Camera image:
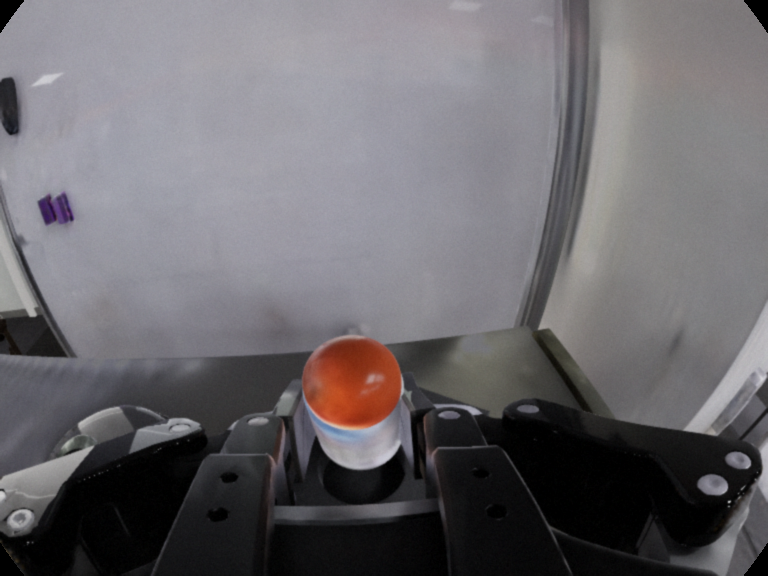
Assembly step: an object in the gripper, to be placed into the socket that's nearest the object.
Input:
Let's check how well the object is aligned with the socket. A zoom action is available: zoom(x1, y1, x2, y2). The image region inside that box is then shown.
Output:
zoom(180, 216, 540, 576)
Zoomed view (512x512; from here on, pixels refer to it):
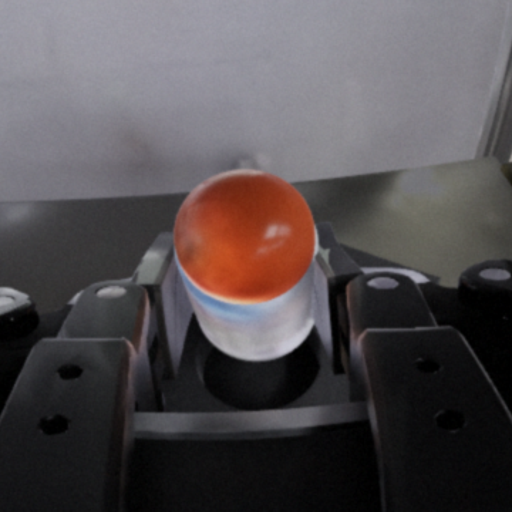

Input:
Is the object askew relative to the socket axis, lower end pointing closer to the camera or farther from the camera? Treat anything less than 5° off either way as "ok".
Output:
Farther

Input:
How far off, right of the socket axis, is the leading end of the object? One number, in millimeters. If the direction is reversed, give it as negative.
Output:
1.9

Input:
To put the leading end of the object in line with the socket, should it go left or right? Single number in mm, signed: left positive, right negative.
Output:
1.9

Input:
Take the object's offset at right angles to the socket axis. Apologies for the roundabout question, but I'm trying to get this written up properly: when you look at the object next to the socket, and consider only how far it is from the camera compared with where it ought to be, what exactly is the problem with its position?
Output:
It's too far from the camera

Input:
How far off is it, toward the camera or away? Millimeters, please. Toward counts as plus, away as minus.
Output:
-13.0 mm
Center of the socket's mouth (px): (257, 354)
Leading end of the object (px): (256, 306)
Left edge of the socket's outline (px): (195, 361)
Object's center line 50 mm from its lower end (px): (243, 228)
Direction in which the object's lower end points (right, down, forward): [-0.01, 0.69, 0.72]
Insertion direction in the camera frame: [0.02, 0.85, 0.52]
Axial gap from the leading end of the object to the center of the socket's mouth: 6.4 mm
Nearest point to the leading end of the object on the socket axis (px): (256, 344)
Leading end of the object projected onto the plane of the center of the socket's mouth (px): (258, 317)
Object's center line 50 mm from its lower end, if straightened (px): (239, 181)
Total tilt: 15°
